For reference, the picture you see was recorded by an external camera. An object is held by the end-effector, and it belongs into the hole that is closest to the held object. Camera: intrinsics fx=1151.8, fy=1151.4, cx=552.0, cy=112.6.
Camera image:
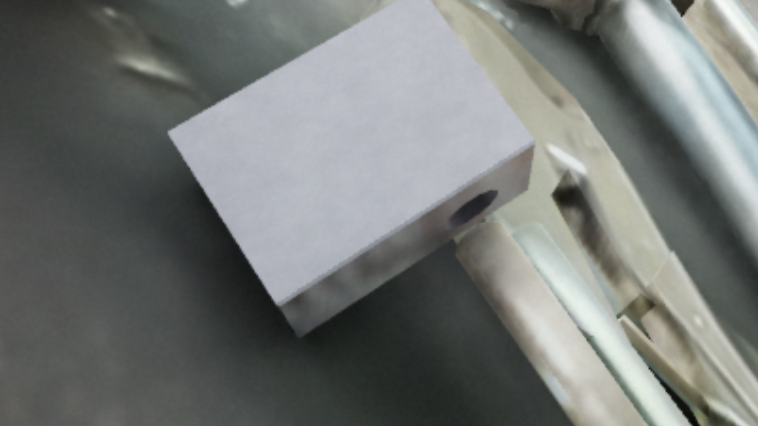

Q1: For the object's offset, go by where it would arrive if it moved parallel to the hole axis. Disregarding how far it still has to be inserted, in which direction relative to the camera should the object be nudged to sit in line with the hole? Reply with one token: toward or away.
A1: toward

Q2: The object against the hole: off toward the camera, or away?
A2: away

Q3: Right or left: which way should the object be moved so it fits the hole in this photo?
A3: right

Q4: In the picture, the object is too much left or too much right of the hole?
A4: Too much left
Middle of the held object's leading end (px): (474,233)
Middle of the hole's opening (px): (471,209)
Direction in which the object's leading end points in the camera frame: [-0.58, -0.77, 0.28]
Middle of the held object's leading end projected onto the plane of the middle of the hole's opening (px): (468,224)
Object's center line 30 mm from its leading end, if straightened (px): (572,371)
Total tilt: 0°
